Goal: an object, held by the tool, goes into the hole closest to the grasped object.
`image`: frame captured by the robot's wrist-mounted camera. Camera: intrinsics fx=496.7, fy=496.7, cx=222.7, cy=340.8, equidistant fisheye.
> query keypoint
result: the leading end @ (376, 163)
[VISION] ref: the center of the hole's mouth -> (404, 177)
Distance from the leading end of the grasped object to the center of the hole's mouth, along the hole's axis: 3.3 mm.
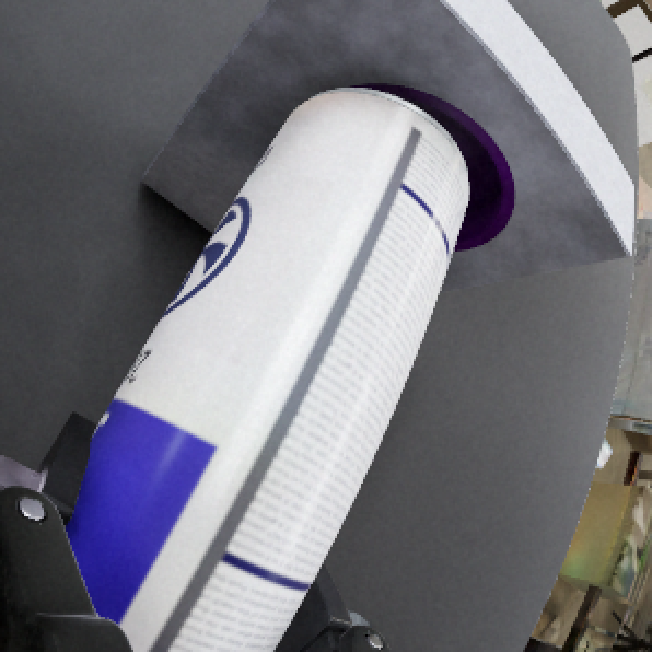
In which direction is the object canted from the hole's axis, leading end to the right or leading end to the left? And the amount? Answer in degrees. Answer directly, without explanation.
1.1° left

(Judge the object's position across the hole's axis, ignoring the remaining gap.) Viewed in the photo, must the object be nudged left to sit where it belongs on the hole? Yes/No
No

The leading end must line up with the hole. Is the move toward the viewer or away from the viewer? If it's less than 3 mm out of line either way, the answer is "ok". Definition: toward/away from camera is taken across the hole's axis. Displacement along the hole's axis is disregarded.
away

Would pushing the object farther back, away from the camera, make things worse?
No

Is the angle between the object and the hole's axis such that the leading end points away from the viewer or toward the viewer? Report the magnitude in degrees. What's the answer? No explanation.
0.4° away
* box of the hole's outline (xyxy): [313, 95, 501, 244]
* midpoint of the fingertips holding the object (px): (177, 497)
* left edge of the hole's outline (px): (313, 135)
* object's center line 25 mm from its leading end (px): (348, 223)
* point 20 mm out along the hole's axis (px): (383, 223)
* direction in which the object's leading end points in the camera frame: [0.47, -0.84, 0.28]
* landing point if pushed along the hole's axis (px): (380, 157)
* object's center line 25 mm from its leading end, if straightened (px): (347, 222)
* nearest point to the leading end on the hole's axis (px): (401, 184)
